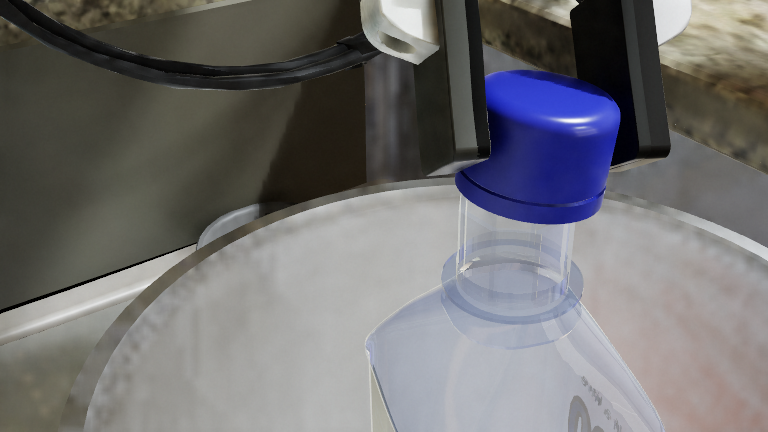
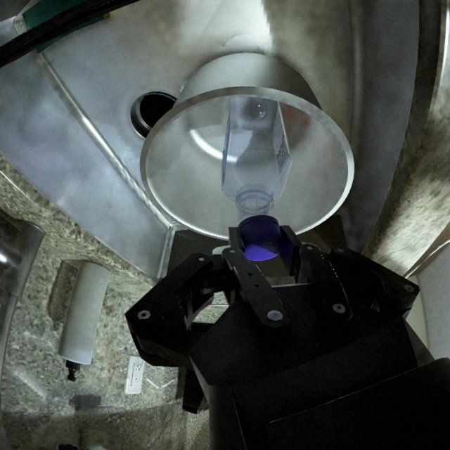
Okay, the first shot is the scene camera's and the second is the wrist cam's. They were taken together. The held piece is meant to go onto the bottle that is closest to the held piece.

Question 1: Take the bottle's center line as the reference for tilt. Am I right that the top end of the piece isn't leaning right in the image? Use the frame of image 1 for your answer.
No
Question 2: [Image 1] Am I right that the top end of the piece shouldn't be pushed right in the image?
Yes
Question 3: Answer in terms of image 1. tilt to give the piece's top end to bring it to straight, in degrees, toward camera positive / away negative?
+3°
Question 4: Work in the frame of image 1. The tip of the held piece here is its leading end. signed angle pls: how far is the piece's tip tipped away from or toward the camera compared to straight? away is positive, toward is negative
-3°
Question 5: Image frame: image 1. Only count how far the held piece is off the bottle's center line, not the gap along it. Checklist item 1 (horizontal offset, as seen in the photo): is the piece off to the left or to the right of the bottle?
Right
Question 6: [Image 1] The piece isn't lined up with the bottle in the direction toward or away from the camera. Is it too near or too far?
Too far
